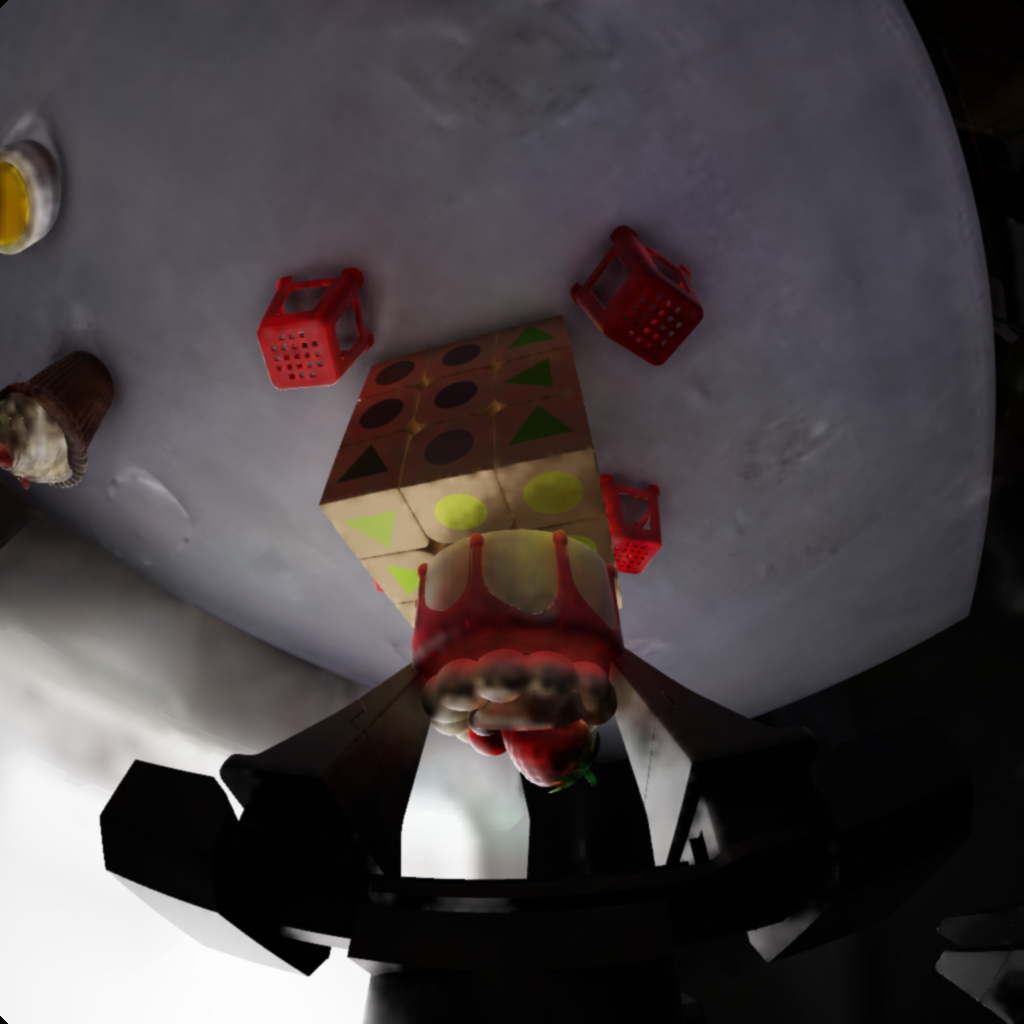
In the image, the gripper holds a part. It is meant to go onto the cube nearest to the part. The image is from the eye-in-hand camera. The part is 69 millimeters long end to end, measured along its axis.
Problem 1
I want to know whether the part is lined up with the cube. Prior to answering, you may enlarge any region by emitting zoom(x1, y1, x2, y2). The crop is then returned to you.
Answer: zoom(130, 300, 710, 880)
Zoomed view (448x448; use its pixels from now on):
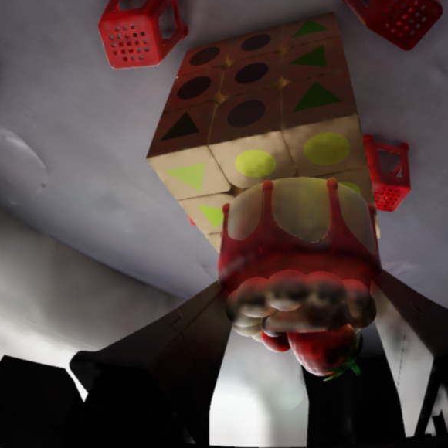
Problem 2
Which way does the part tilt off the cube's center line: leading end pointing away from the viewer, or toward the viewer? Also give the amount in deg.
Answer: toward, 0.3 deg
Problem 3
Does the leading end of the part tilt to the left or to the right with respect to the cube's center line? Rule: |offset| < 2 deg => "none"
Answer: none
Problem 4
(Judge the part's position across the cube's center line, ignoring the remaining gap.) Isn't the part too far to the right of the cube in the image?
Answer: Yes
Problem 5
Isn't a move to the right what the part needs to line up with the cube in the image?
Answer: No
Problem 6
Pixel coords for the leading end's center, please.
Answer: [296, 222]
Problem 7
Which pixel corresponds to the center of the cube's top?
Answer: [276, 206]
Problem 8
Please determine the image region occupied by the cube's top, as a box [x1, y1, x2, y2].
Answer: [143, 113, 381, 262]
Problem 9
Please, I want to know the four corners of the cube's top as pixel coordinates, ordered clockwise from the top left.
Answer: [143, 159], [361, 113], [381, 239], [225, 262]
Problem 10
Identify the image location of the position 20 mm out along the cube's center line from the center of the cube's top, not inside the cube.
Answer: [276, 243]
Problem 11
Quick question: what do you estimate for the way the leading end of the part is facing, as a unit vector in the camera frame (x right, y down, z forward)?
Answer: [-0.03, -0.73, 0.68]
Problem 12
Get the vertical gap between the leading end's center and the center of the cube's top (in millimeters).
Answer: 9 mm
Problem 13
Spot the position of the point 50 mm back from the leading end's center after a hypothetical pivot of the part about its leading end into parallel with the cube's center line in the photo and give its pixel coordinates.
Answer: [298, 331]
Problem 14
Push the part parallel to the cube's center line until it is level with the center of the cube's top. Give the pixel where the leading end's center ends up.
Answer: [296, 205]
